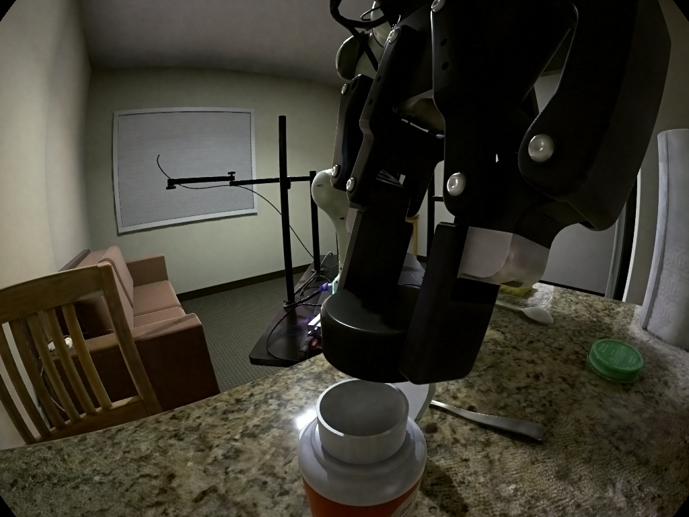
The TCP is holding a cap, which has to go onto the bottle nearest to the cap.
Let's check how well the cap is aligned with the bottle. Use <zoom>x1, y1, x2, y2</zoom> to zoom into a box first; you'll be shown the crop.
<zoom>230, 280, 430, 480</zoom>
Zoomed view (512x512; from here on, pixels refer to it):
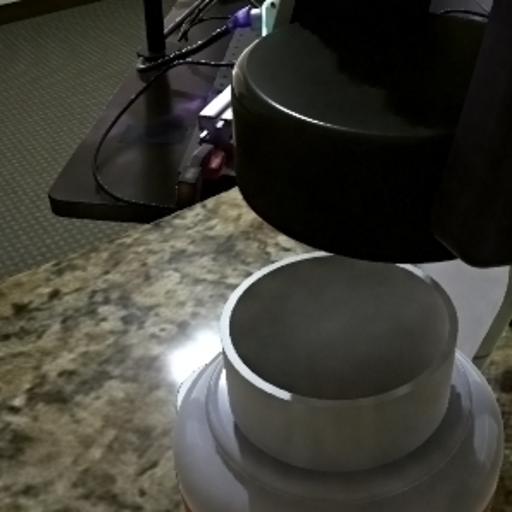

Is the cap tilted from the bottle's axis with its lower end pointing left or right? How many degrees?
left, 1.5 degrees

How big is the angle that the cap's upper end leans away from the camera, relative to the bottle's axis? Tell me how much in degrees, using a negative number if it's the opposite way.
0.6

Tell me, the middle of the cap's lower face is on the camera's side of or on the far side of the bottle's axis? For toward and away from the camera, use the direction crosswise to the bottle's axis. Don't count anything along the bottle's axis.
far side

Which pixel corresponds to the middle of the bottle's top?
(338, 320)

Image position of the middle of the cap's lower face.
(397, 167)

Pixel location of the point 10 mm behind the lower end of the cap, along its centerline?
(402, 94)

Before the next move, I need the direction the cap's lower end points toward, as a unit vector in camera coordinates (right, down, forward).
[0.01, 0.97, 0.23]

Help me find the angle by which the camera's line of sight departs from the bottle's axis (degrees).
46.9 degrees

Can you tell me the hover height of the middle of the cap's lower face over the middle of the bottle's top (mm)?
22 mm

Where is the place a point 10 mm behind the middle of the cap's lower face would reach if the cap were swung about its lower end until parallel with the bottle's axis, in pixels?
(400, 95)

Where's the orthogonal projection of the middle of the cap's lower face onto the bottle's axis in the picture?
(338, 186)

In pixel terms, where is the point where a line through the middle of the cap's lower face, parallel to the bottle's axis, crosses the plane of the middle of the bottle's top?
(392, 299)
